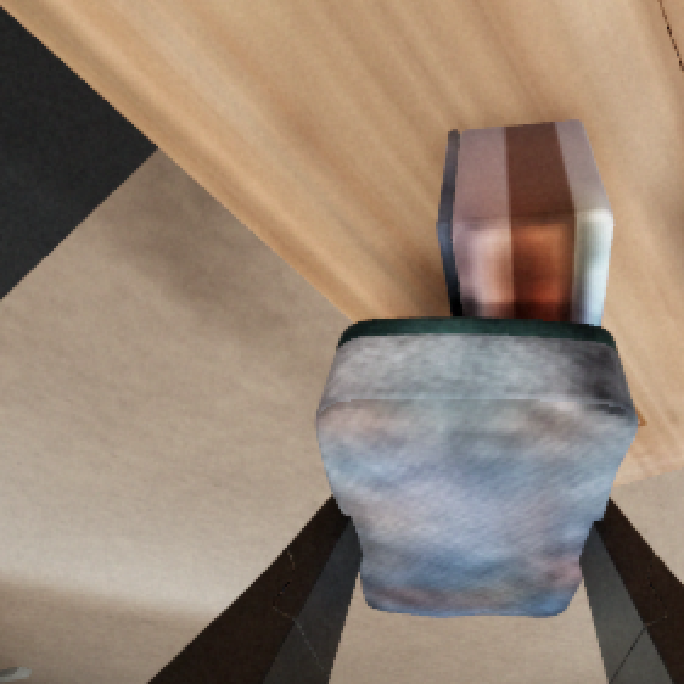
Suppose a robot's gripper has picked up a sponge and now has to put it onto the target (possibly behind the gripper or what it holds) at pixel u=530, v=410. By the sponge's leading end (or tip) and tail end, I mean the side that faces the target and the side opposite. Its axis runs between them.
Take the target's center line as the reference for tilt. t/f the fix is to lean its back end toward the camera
false
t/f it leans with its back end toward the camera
true
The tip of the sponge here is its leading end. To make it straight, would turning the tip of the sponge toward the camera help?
Yes
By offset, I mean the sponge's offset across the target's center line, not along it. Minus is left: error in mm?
-17.9 mm
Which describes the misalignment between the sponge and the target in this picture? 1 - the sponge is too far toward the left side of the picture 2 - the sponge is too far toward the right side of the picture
1
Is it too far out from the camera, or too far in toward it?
Too far out from the camera, 2.4 mm.
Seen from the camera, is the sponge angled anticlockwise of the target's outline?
No
